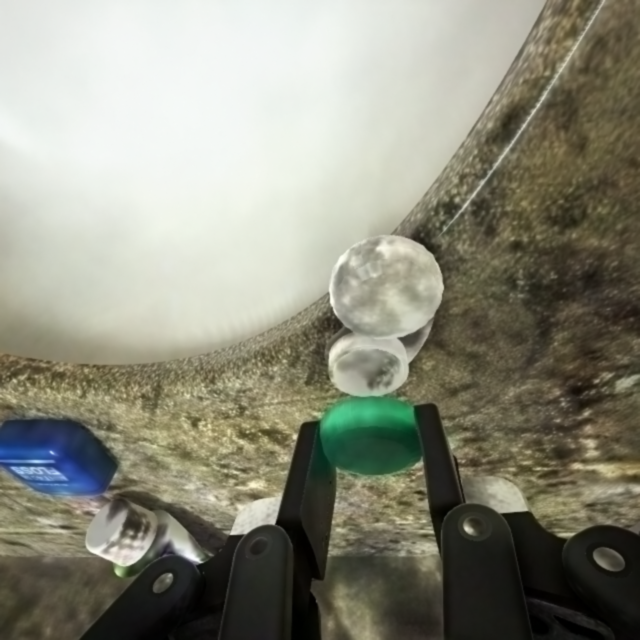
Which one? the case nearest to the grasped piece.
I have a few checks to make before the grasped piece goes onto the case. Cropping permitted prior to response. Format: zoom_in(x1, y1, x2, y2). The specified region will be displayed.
zoom_in(270, 300, 470, 500)
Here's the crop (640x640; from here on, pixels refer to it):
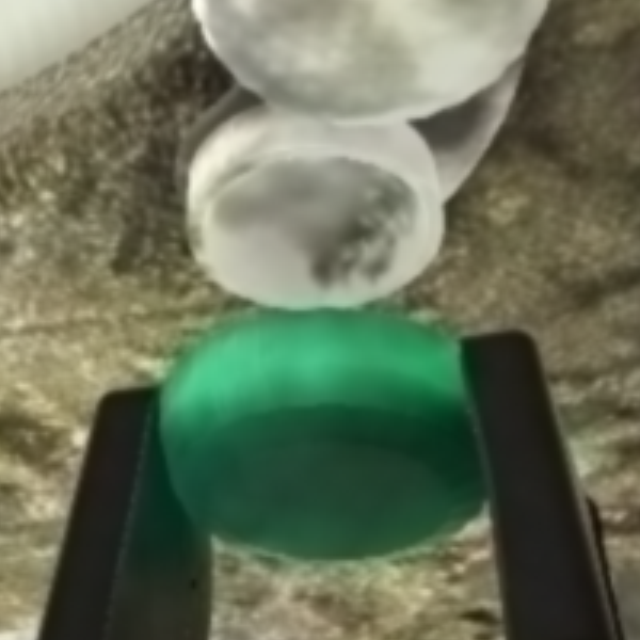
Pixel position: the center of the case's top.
[314, 235]
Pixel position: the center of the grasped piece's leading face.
[324, 404]
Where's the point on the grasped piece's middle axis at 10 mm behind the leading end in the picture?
[329, 502]
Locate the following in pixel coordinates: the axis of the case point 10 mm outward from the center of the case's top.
[320, 313]
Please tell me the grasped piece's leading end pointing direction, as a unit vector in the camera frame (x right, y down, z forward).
[0.06, -0.67, 0.74]
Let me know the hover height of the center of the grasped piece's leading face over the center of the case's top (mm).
18 mm
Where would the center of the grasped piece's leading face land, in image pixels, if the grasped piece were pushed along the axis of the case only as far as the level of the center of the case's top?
[314, 257]
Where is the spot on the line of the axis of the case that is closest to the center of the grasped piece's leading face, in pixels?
[325, 383]
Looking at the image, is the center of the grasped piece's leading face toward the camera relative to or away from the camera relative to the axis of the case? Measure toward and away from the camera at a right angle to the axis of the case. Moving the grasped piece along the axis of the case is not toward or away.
away
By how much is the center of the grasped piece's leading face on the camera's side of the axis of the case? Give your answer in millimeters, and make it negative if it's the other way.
-4
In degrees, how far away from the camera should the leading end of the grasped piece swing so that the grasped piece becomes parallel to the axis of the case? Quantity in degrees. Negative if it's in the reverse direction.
0
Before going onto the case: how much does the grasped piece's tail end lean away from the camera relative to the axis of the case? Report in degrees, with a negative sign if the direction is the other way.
0
